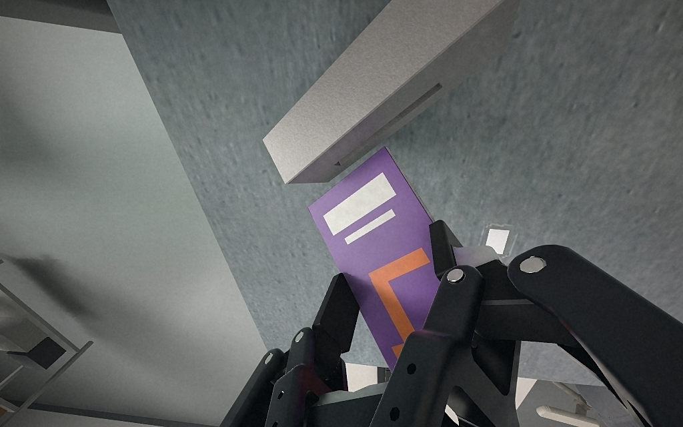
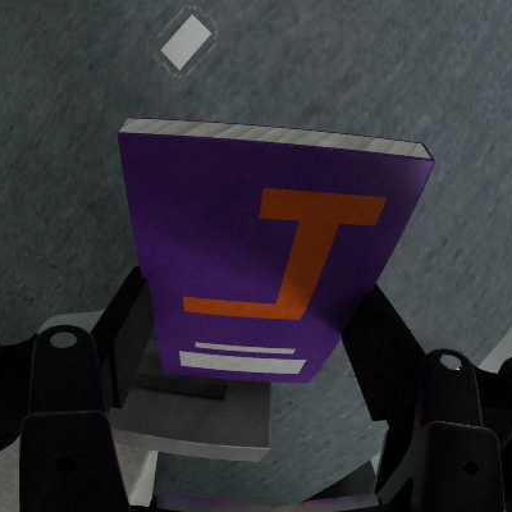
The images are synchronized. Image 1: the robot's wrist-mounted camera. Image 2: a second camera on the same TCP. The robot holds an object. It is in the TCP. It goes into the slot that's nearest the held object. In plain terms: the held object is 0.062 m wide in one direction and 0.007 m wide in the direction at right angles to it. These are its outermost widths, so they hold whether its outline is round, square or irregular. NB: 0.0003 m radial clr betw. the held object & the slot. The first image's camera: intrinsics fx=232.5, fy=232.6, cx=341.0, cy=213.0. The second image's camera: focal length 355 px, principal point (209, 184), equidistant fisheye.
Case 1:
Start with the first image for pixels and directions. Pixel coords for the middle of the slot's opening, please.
(382, 130)
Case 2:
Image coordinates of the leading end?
(344, 180)
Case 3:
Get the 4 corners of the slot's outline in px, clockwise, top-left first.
(333, 165), (440, 81), (442, 87), (340, 165)
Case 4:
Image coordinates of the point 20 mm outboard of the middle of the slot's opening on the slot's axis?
(402, 163)
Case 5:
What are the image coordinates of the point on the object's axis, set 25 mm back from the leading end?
(364, 216)
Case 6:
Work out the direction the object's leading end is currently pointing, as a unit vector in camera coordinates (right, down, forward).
[-0.47, -0.86, 0.21]
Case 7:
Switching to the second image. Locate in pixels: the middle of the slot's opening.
(153, 383)
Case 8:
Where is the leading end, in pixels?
(238, 373)
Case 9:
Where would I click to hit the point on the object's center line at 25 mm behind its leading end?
(243, 348)
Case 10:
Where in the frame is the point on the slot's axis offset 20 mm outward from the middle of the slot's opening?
(151, 363)
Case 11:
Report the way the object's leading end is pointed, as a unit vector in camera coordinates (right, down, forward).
[-0.02, 0.79, 0.62]
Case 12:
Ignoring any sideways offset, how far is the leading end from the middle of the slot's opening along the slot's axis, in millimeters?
7.7 mm
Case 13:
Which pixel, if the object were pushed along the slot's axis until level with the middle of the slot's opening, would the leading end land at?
(235, 380)
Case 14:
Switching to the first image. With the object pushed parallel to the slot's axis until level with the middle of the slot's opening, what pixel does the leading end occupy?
(338, 169)
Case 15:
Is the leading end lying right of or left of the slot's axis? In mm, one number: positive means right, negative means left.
-31.0
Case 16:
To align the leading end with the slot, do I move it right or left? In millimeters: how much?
Right, 31.0 mm
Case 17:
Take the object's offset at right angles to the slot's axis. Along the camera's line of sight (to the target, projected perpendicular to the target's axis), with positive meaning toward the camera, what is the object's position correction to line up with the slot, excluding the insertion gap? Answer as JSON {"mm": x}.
{"mm": 17.1}
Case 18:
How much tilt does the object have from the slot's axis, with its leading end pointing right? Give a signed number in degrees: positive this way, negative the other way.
-1
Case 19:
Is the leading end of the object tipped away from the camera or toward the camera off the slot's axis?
Away
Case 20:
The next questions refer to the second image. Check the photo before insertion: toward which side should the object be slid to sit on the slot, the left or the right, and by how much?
The left, 35.0 mm
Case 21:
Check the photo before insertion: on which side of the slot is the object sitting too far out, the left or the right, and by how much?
The right, 35.0 mm
